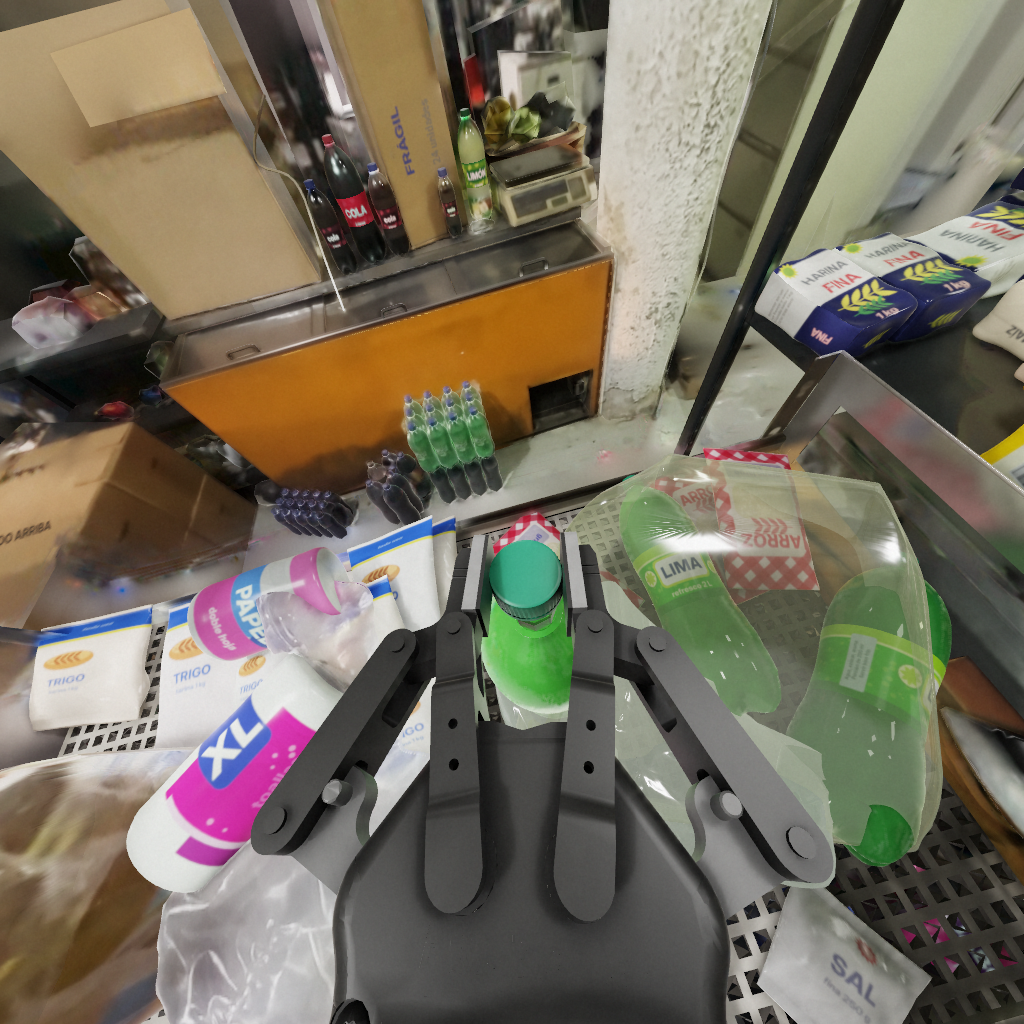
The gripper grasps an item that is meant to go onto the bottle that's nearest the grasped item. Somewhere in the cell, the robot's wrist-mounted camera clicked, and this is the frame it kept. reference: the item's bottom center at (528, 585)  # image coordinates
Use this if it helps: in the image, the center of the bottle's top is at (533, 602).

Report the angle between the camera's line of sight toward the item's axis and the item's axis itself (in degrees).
21°

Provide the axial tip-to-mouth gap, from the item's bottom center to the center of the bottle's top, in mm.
45.8 mm

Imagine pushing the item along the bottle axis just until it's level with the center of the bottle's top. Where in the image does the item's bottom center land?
(536, 613)

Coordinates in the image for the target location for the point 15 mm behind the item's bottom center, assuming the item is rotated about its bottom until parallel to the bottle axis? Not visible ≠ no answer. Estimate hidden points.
(524, 573)

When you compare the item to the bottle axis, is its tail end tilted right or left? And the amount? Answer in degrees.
right, 1°

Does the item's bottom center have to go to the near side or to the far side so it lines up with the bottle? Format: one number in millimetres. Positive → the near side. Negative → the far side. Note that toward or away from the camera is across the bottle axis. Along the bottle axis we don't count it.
-7.0
